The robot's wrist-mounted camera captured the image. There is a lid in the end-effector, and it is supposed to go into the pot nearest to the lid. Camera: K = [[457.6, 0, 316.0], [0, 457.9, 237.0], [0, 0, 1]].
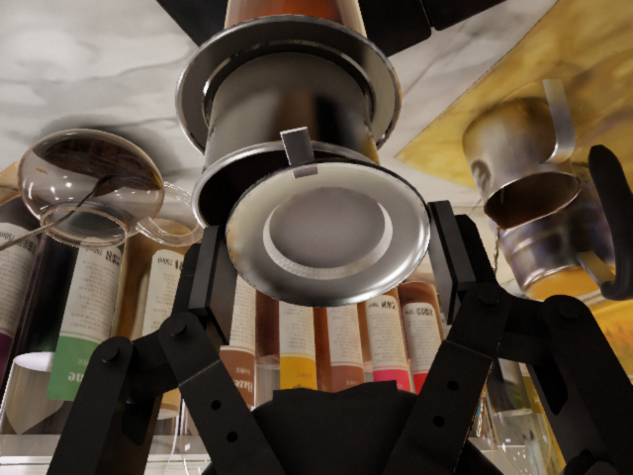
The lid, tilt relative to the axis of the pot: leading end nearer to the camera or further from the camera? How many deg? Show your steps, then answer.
Leading end at [326, 226]
10 mm back along its center line: [328, 246]
If it were straight, that would be at [328, 250]
The difference has a component of 3.6 px nearer to the camera
At about 1.33 px/mm, that's 3.6 / 1.33 = 2.7 mm
Its back end leans asin(2.7 / 10) = 16° that way, so its leading end points further from the camera
=> 16° further
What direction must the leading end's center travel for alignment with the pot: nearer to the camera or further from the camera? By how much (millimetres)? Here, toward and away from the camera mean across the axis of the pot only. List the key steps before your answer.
Leading end at [326, 226], pot at [293, 211]
Gap along the axis ≈ 8.0 mm
Pushed straight in, it lands at [325, 208]
Its miss has a component of 1.3 px nearer to the camera
Scale that way ≈ 1.45 px/mm
Offset = 1.3 / 1.45 = 0.9 mm
=> 0.9 mm further
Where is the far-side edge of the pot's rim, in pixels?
[298, 254]
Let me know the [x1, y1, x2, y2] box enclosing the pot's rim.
[198, 150, 386, 254]
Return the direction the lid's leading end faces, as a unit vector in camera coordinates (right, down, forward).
[-0.03, -0.70, 0.71]
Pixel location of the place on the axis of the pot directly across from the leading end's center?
[294, 229]
